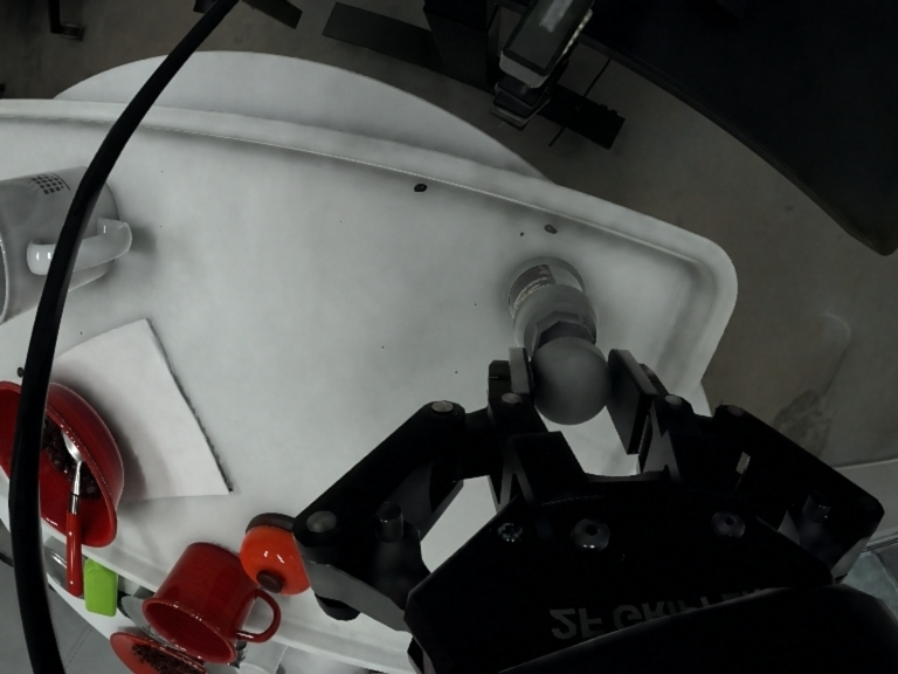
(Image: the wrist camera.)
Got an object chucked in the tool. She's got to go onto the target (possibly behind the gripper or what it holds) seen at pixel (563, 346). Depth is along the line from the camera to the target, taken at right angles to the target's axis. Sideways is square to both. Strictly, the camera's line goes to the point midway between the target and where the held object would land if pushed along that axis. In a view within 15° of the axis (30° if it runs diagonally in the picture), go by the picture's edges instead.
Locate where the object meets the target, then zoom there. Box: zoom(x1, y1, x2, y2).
zoom(450, 260, 630, 440)
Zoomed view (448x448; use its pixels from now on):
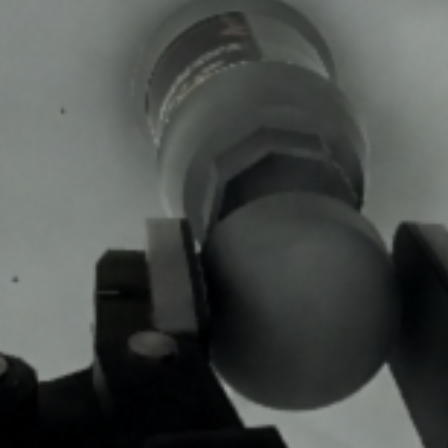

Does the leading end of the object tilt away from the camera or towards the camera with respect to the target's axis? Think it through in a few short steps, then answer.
Leading end at [291, 295]
10 mm back along its center line: [304, 319]
If it were straight, that would be at [302, 328]
The difference has a component of 7.6 px towards the camera
At about 6.24 px/mm, that's 7.6 / 6.24 = 1.2 mm
Its back end leans asin(1.2 / 10) = 7° that way, so its leading end points away from the camera
Answer: Away

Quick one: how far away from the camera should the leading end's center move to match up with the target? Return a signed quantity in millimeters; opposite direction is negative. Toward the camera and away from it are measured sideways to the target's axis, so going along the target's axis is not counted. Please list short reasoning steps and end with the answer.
Leading end at [291, 295], target at [282, 214]
Gap along the axis ≈ 21.6 mm
Pushed straight on, it lands at [271, 234]
Its miss has a component of 14.4 px away from the camera
Scale that way ≈ 5.59 px/mm
Offset = 14.4 / 5.59 = 2.6 mm
Answer: -2.6

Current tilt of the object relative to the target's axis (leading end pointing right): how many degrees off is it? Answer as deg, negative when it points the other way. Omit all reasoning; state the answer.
-3
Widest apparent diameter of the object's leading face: 213 px
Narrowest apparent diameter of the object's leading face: 196 px
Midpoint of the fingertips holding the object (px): [286, 284]
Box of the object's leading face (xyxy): [186, 192, 394, 392]
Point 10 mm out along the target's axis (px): [291, 240]
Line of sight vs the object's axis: 22°
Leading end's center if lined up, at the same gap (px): [304, 274]
